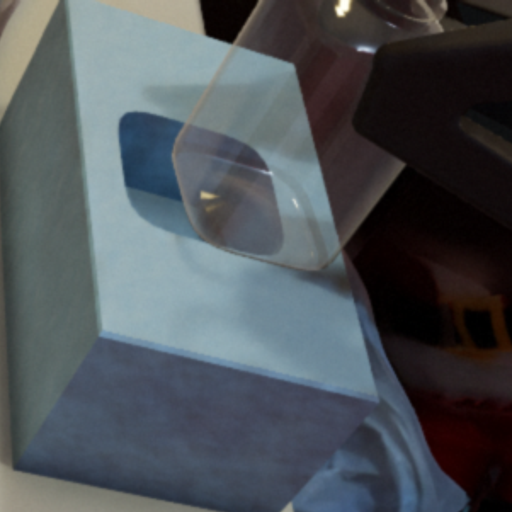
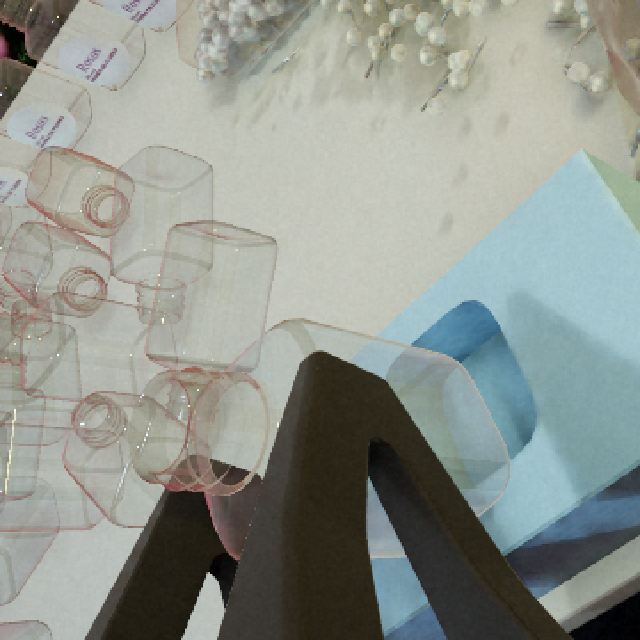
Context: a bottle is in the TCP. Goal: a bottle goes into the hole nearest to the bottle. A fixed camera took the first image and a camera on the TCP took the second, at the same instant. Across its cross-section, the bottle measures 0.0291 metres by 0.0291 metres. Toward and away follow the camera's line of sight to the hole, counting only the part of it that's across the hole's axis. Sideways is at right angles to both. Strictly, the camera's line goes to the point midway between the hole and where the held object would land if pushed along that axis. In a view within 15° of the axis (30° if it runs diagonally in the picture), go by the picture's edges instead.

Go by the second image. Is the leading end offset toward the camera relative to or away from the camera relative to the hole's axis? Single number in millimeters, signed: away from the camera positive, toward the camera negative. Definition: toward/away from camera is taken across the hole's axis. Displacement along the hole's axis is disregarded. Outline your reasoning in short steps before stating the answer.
The second image: leading end at (437, 454), hole at (453, 400)
The first image: leading end at (244, 212), hole at (200, 182)
Let g be the gap along the axis, d the offset away from the second image's camera, and s the offset downward in the second image
s ≈ 9.7 mm
In the second image it looks 1.5 mm out along the axis: 0.65 g + 0.76 d - 0.04 s = 1.5
In the first image it looks -0.4 mm out along the axis: 0.83 g - 0.56 d - 0.08 s = -0.4
Solving: g = 1.4 mm, d = 1.3 mm
So: 1.3
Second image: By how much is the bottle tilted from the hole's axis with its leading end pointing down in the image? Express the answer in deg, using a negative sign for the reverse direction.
1
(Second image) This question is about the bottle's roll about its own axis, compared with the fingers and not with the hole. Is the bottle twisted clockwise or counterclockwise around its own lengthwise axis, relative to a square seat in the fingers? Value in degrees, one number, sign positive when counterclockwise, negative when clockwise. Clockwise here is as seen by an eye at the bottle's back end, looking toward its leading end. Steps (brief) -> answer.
Across its leading end, its midline runs from (409, 390) to (470, 525)
Square in the fingers, that would run from (412, 387) to (466, 527)
So it's rolled about 3° counterclockwise
So: 3
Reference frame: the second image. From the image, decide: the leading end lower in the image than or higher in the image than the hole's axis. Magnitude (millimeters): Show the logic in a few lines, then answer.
Leading end at (437, 454), hole at (453, 400)
Gap along the axis ≈ 1.3 mm
Pushed straight in, it lands at (442, 454)
Its miss has a component of 54.5 px down in the image
Scale that way ≈ 5.62 px/mm
Offset = 54.5 / 5.62 = 9.7 mm
So: Lower, 9.7 mm
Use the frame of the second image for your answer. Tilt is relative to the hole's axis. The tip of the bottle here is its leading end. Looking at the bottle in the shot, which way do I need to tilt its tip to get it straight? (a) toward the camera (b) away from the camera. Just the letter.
a
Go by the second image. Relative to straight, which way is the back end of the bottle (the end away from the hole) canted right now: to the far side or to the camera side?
Camera side
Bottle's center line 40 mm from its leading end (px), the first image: (368, 28)
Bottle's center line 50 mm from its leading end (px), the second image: (216, 431)
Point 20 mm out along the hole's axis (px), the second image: (376, 388)
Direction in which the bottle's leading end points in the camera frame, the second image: [0.63, 0.28, 0.73]
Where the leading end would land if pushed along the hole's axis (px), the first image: (240, 218)
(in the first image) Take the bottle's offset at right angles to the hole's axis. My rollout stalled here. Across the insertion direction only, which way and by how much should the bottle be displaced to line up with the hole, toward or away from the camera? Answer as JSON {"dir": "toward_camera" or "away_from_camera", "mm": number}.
{"dir": "away_from_camera", "mm": 2.5}
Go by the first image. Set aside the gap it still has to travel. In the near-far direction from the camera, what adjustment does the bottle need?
Move it farther from the camera.
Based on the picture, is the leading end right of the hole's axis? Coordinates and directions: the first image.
Yes
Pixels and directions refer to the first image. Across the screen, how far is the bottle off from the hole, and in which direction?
9.5 mm to the right
